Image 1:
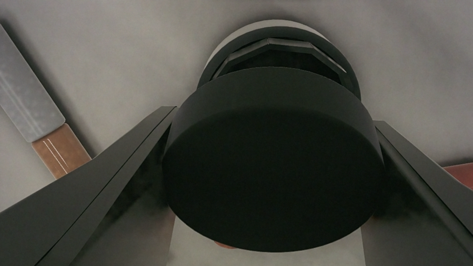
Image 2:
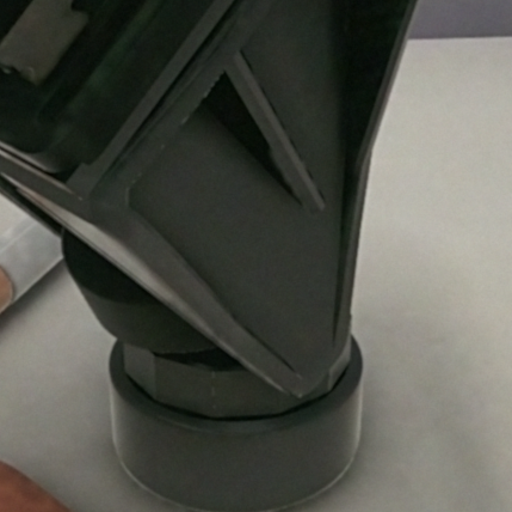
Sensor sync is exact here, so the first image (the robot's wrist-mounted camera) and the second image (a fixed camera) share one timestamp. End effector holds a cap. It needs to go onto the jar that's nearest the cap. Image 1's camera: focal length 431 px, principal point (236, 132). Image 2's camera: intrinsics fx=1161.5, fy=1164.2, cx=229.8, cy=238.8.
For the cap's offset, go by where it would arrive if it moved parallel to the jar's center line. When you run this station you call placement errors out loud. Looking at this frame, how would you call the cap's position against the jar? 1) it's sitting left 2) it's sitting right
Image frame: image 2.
1
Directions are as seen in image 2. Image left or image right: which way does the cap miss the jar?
Image left
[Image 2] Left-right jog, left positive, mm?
-3 mm
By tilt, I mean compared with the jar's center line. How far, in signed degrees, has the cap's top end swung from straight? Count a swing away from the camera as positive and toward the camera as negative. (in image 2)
-13°
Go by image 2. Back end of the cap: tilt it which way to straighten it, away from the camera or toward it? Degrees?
Away from the camera, 13°
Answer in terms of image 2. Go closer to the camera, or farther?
Closer.
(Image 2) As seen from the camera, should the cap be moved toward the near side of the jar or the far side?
near
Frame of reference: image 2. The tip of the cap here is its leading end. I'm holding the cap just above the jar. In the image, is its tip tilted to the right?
Yes
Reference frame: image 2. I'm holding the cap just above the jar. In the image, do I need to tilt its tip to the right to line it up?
No
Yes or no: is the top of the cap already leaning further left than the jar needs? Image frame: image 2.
yes
